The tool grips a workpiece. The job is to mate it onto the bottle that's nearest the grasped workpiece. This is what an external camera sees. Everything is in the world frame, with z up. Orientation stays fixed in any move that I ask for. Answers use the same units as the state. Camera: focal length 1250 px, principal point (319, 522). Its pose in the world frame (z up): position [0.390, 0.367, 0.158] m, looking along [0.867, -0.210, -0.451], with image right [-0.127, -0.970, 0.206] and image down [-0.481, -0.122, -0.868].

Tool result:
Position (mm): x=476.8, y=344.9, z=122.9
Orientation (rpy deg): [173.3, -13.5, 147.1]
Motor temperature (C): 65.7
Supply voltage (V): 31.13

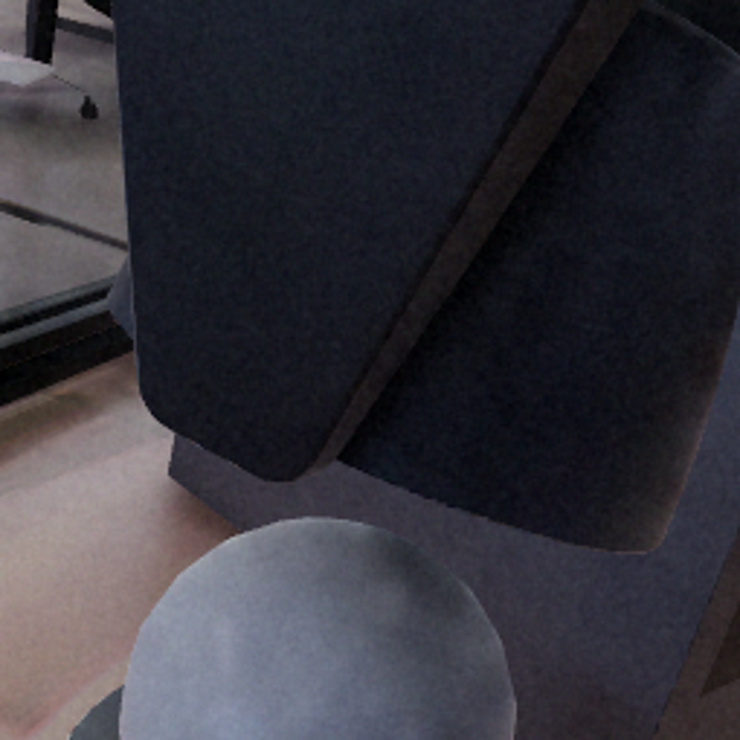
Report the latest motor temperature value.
65.7 C

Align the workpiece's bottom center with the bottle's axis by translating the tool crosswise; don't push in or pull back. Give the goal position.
x=476.3, y=344.5, z=122.9
